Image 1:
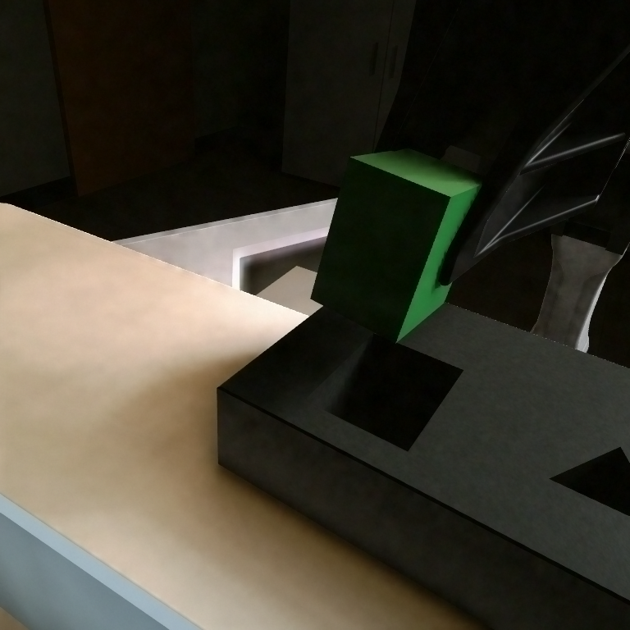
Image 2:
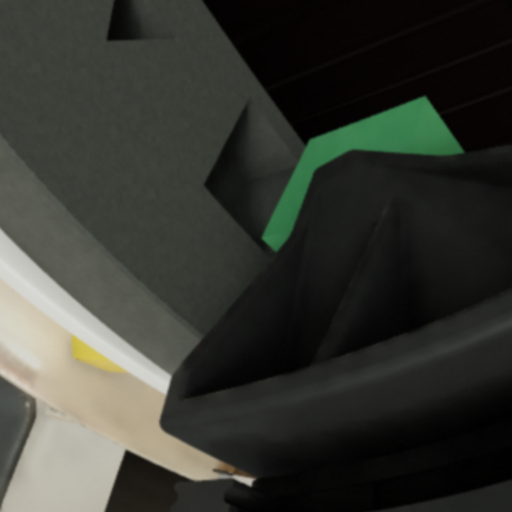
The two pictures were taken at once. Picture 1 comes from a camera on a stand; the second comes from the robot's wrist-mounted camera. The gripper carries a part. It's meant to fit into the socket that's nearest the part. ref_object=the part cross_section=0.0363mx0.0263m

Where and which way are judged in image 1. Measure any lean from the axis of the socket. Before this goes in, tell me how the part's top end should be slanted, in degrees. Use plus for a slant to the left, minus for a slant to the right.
+8°
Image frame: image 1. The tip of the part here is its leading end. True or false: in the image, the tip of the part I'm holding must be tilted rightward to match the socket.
True
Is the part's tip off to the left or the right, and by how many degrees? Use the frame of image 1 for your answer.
The left, 8°
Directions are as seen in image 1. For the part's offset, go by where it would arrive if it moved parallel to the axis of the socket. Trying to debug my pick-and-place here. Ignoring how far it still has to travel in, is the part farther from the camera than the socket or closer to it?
Farther
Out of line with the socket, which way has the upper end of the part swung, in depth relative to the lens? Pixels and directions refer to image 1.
Away from the lens
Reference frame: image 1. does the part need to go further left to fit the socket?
no
